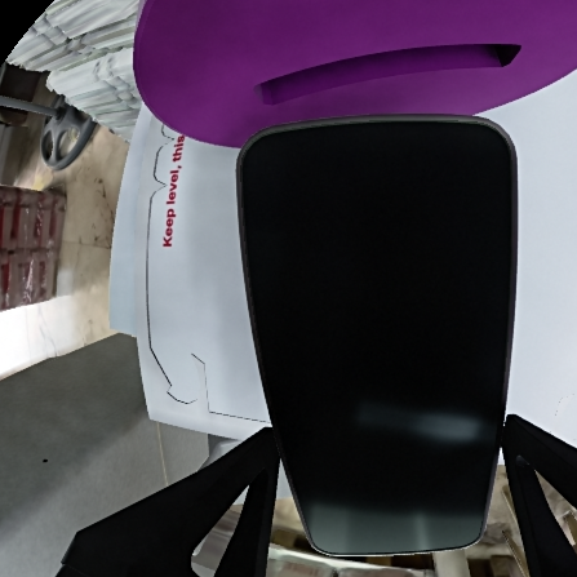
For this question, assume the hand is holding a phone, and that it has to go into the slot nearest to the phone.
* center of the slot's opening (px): (390, 64)
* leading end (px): (374, 117)
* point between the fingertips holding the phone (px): (389, 438)
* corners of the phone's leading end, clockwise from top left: (253, 126), (496, 115), (485, 124), (265, 134)
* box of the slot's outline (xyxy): [250, 44, 524, 107]
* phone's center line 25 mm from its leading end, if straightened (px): (393, 198)
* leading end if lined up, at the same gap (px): (406, 120)
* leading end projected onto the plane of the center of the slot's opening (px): (359, 58)

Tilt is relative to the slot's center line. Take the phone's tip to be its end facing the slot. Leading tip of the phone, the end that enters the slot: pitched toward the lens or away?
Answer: Toward the lens

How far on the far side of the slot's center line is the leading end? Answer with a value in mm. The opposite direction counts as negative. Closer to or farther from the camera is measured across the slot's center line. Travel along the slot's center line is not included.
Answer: -7.9

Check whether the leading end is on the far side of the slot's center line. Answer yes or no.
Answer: no

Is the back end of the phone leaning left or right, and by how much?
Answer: Left, 11°
